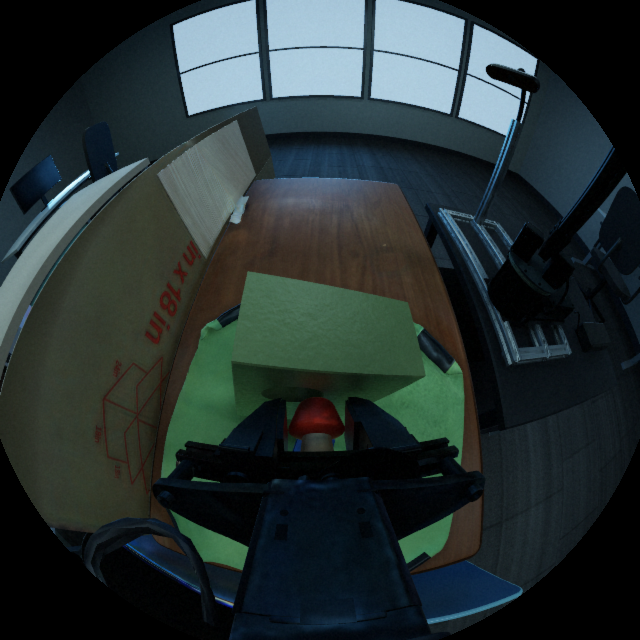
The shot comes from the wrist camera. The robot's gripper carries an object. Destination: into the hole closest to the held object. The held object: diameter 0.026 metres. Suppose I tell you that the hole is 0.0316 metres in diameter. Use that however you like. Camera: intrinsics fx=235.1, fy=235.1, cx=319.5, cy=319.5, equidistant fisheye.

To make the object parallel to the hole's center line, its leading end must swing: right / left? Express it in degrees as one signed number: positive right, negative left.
-1
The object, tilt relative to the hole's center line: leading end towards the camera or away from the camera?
Away
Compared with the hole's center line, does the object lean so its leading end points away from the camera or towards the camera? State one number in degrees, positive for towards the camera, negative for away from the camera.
-15
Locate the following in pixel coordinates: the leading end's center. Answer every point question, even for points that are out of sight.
[315, 401]
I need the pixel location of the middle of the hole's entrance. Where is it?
[292, 395]
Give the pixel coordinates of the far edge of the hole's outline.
[293, 402]
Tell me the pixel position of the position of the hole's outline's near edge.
[290, 386]
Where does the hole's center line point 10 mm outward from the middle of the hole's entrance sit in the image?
[292, 414]
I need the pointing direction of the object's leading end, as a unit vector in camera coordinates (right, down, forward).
[-0.03, -0.68, 0.73]
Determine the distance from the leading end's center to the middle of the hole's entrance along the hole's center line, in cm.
0.33 cm
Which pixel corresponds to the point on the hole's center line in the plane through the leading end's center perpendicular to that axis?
[292, 401]
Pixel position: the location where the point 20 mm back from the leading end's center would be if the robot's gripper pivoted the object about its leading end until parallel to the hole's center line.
[316, 441]
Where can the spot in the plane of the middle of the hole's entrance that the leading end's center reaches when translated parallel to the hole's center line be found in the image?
[315, 395]
